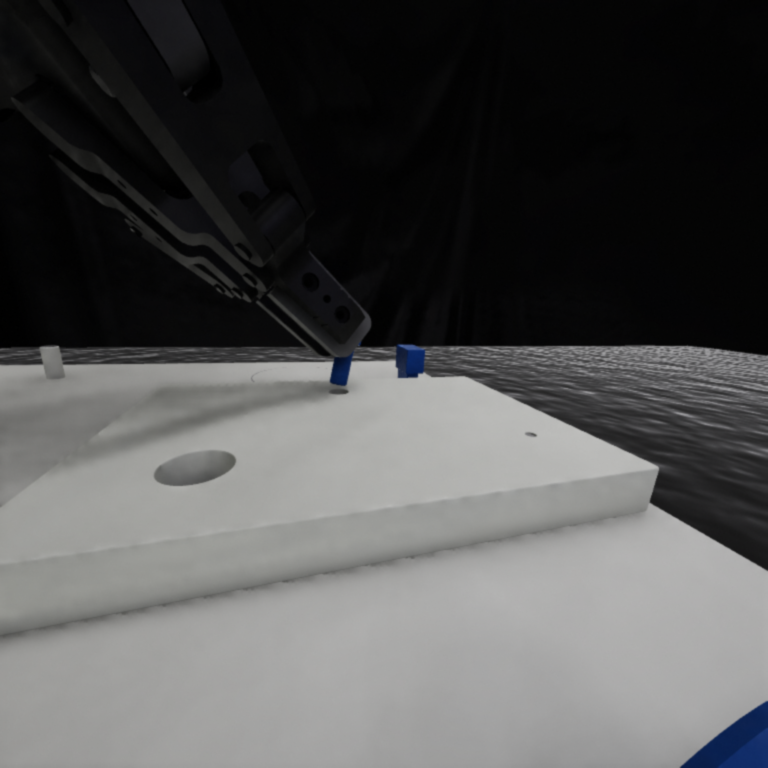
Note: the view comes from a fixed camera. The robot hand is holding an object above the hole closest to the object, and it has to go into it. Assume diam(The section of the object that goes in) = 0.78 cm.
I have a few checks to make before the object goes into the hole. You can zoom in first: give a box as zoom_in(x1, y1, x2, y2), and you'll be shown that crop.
zoom_in(280, 330, 380, 430)
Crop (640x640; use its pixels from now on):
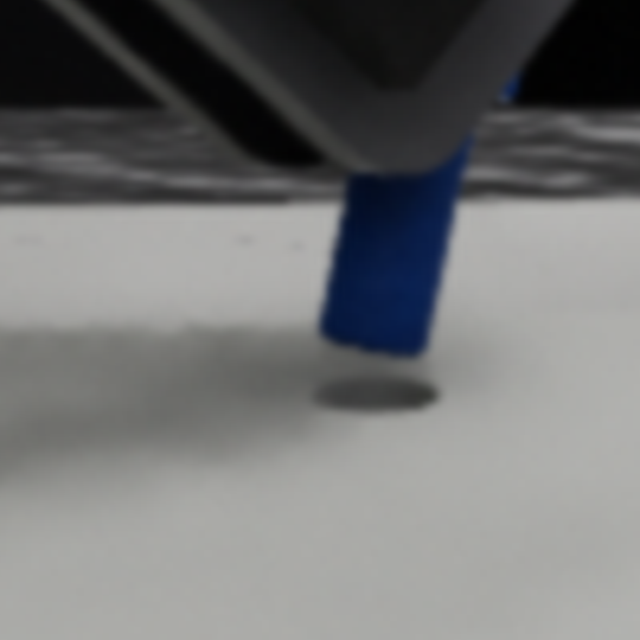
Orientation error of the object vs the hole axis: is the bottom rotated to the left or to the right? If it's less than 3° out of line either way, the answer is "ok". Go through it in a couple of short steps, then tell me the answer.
Bottom at (371, 346)
10 mm back along its center line: (400, 206)
If it were straight, that would be at (372, 206)
The difference has a component of 27.8 px to the right
At about 14.56 px/mm, that's 27.8 / 14.56 = 1.9 mm
Its upper end leans asin(1.9 / 10) = 11° that way, so its bottom points to the left
=> left
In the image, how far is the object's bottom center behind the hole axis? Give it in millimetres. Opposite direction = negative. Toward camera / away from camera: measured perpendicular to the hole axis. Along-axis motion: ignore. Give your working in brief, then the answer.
Bottom at (371, 346), hole at (373, 391)
Gap along the axis ≈ 2.3 mm
Pushed straight in, it lands at (370, 377)
Its miss has a component of 14.1 px away from the viewer
Scale that way ≈ 4.02 px/mm
Offset = 14.1 / 4.02 = 3.5 mm
=> +3.5
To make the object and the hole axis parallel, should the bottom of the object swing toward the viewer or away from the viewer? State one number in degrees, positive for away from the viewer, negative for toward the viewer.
+9
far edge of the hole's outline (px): (373, 374)
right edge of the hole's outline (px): (438, 392)
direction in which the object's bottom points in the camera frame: [-0.21, 0.97, 0.08]
